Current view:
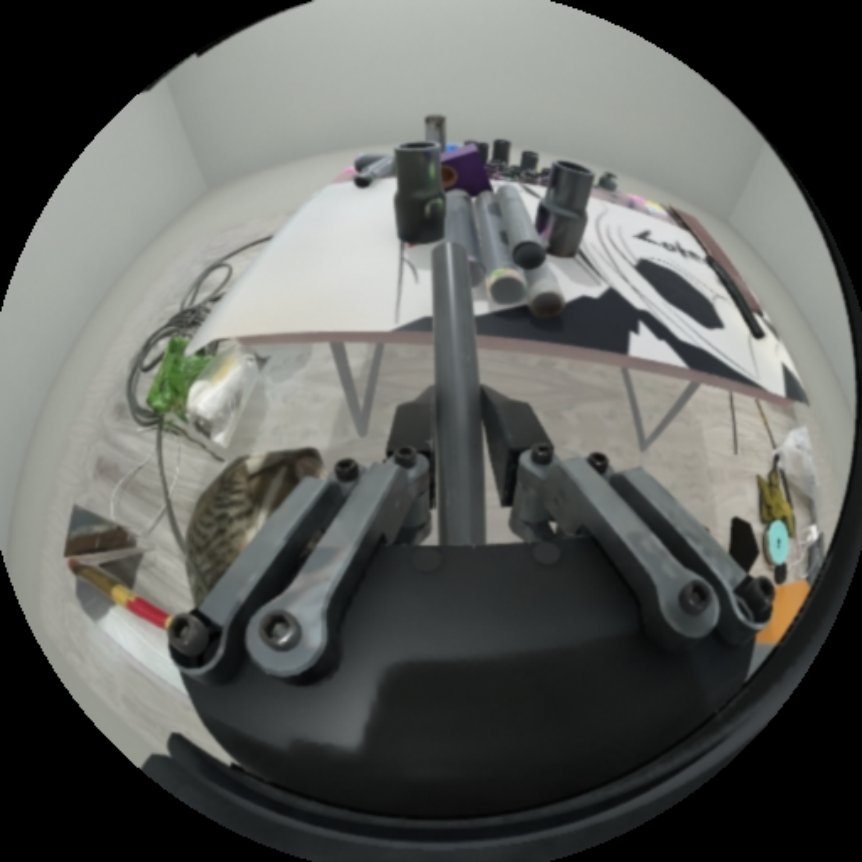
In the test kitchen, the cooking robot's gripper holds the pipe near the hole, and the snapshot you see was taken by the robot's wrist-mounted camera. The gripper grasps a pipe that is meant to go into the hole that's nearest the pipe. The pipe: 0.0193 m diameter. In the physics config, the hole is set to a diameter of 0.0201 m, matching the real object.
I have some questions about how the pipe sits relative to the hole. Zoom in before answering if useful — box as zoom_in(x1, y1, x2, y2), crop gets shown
zoom_in(330, 90, 610, 370)
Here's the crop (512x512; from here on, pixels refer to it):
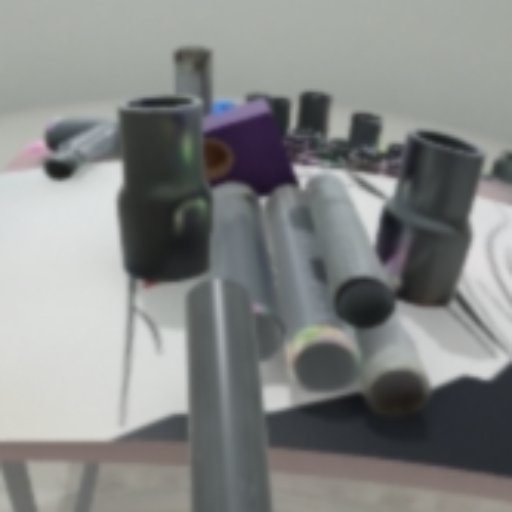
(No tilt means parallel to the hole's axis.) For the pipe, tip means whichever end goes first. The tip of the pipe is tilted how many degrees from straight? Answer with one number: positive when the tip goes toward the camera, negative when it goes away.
+14.2°
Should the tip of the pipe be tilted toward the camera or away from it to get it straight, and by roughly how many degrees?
Away from the camera, 14.2°
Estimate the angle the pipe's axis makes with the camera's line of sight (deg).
46.4°
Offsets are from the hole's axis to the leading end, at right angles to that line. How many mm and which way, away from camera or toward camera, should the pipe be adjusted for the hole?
6 mm away from the camera.
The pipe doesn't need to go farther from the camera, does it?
Yes, it does.
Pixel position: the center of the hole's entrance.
(208, 159)
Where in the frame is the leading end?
(218, 300)
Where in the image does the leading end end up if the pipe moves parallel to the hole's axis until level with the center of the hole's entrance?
(216, 149)
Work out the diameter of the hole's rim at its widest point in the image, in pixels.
40 px
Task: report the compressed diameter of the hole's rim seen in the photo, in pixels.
33 px
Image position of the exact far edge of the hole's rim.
(208, 175)
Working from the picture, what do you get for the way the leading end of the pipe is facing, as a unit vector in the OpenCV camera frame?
[-0.02, -0.98, 0.19]
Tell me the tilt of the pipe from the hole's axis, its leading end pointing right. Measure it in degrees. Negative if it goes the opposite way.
-3.0
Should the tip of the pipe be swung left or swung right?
It should be swung right.
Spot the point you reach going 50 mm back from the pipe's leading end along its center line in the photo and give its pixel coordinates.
(228, 446)
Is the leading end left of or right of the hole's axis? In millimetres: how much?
Right, 4 mm
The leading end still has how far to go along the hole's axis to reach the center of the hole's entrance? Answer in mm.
Hard to tell at this size: probably 142 to 175 mm. A closer look would settle it.
